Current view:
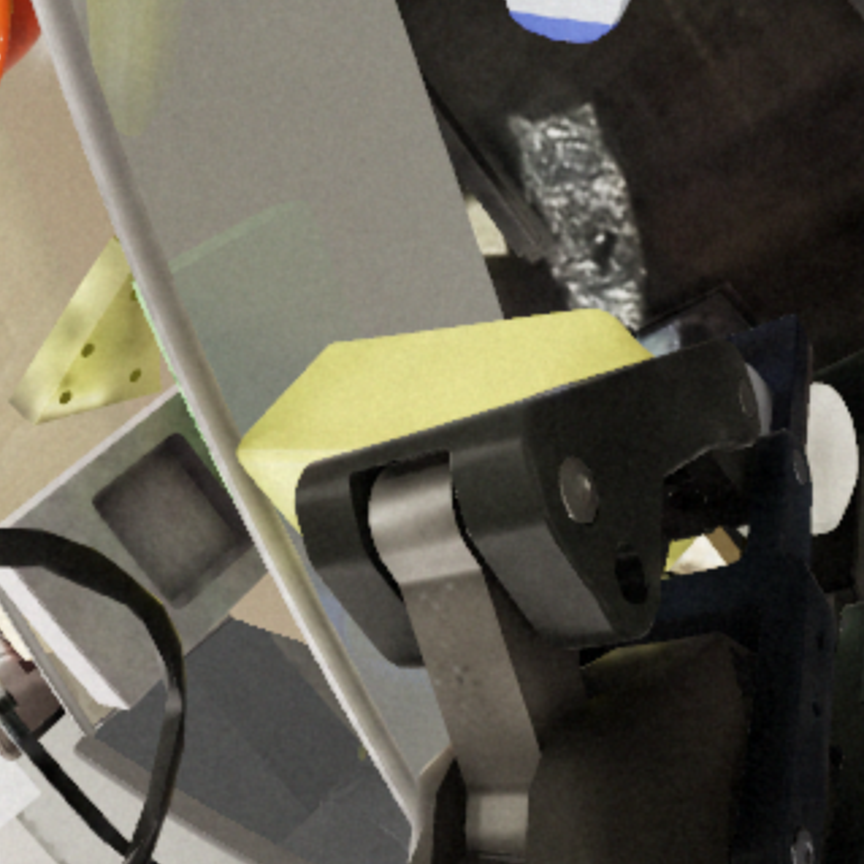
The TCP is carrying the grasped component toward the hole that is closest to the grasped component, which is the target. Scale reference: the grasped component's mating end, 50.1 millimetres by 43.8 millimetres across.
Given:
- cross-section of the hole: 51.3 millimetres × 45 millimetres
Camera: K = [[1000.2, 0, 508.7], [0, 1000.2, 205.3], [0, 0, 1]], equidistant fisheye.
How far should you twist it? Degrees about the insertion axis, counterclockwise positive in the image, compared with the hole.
-7

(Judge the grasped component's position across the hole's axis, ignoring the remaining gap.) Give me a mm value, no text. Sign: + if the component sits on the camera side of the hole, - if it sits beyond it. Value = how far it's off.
5.9

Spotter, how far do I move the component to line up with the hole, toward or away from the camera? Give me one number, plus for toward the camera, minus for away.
-5.9 mm

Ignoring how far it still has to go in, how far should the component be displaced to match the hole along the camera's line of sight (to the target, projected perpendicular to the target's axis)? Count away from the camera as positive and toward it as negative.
+5.9 mm

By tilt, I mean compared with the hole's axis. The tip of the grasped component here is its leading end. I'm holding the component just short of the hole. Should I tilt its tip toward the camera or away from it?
Away from the camera.

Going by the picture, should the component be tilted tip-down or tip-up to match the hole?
tip-down

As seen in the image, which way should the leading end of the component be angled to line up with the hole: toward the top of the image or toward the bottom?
bottom

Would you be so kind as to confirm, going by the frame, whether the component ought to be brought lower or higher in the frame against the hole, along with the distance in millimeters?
Lower, 5.2 mm

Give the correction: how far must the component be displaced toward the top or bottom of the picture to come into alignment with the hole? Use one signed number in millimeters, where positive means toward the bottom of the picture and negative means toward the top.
+5.2 mm
